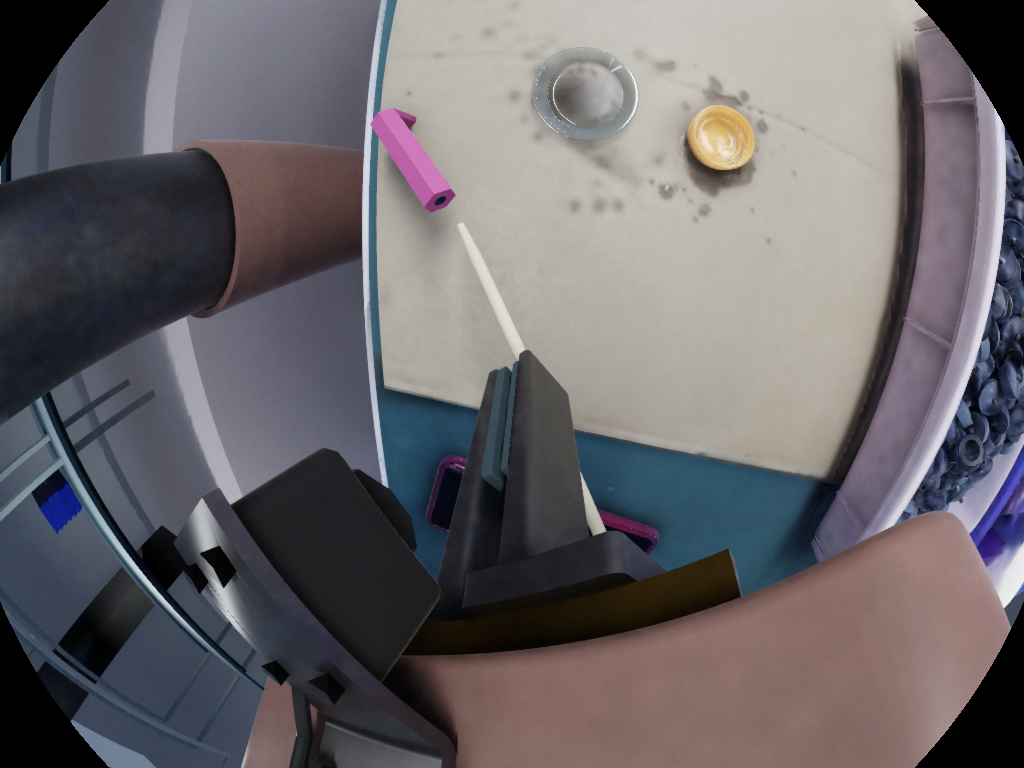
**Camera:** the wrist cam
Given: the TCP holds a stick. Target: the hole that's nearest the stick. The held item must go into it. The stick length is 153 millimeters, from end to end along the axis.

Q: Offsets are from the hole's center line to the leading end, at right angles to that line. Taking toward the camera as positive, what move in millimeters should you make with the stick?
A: -4.9 mm

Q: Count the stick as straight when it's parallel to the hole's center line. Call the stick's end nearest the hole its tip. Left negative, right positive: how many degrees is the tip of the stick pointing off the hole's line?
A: 6°

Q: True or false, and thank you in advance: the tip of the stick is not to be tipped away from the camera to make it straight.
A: True
